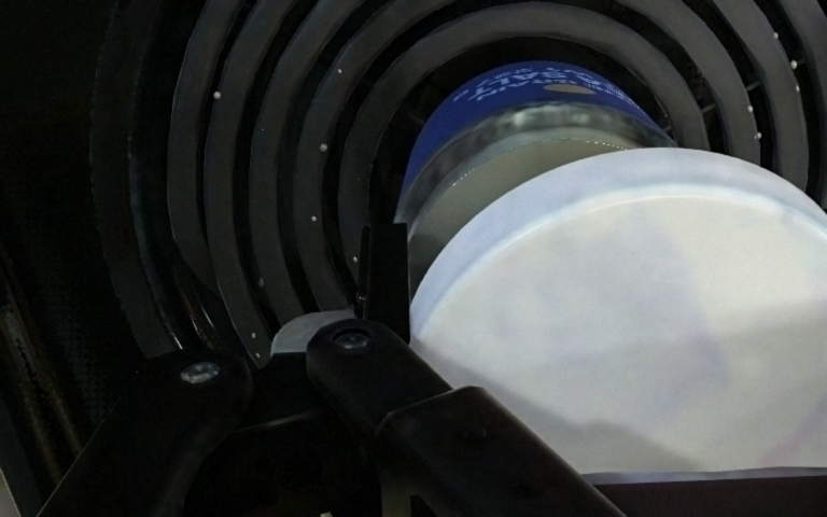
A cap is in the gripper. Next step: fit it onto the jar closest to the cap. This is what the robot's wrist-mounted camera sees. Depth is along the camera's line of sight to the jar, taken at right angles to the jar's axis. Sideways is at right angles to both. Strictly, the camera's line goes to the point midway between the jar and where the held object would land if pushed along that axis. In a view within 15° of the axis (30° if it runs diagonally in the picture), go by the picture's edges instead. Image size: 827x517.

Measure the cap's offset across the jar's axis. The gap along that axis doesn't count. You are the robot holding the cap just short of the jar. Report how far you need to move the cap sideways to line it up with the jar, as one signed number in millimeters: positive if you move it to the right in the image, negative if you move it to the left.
-7 mm
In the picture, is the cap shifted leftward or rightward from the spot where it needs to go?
It's shifted rightward.
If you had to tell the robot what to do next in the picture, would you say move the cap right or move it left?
I'd say move it left.
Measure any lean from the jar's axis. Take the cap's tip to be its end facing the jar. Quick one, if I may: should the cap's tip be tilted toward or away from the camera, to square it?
Away
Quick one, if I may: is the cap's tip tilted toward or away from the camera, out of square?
Toward
